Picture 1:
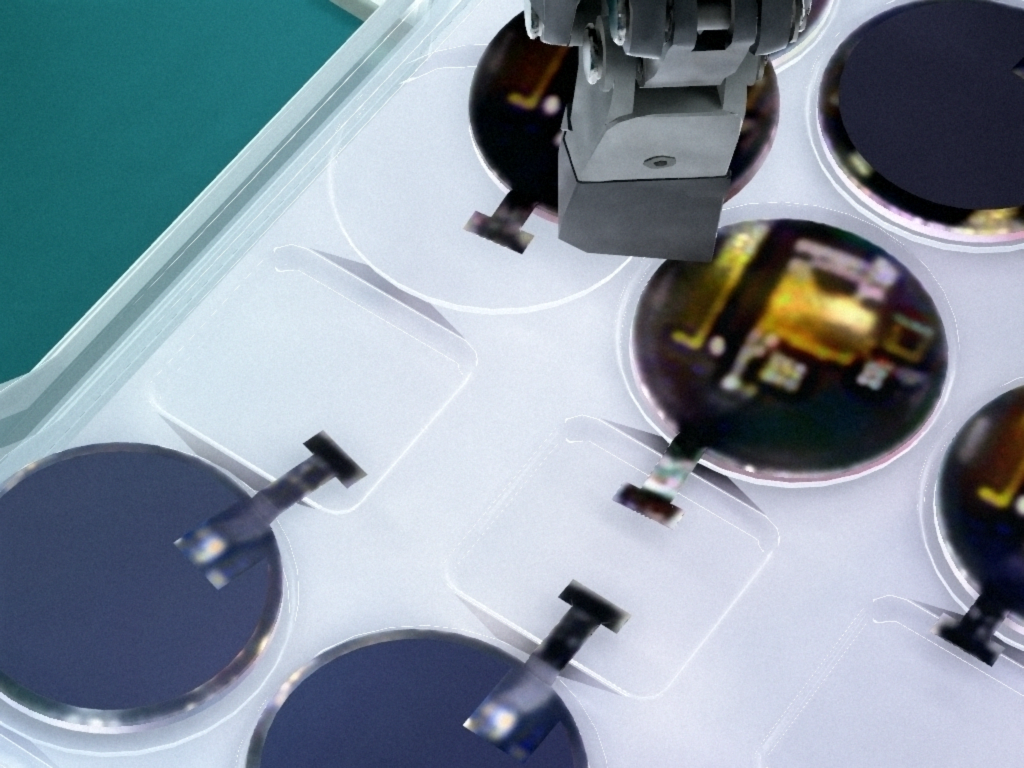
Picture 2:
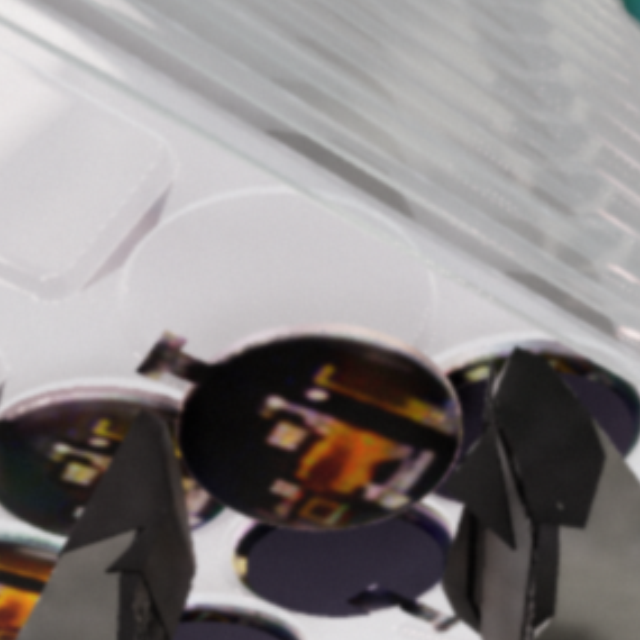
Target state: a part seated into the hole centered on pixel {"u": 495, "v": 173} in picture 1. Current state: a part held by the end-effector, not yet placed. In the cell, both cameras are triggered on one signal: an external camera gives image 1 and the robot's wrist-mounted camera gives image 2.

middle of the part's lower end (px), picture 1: (623, 111)
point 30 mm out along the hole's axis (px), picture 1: (502, 41)
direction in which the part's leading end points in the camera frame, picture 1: [0.05, 0.56, 0.83]
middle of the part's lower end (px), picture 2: (320, 426)
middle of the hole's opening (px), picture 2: (279, 316)
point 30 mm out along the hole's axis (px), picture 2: (272, 486)
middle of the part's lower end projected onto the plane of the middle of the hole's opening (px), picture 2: (320, 393)
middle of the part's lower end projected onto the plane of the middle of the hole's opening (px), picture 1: (621, 139)

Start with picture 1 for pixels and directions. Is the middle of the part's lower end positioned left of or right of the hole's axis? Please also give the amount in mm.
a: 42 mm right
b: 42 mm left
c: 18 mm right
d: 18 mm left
c

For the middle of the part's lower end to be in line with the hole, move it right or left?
left

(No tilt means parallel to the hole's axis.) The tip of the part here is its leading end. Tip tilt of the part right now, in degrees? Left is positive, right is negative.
-5.2°

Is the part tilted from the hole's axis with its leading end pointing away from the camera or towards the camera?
away

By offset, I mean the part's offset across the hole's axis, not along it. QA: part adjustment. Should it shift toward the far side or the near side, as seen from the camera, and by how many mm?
Near side, 8 mm

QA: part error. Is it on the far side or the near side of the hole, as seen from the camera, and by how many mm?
Far side, 8 mm

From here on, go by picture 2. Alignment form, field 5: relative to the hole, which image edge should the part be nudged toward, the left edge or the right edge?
Left edge
